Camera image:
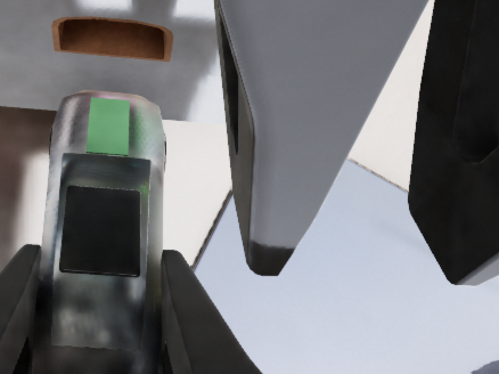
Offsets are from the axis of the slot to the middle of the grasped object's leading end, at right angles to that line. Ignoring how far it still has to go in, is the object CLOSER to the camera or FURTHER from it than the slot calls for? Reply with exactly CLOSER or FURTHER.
FURTHER

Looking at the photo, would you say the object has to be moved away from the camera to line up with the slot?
No

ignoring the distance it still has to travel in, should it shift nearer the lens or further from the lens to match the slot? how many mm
nearer the lens, 4 mm
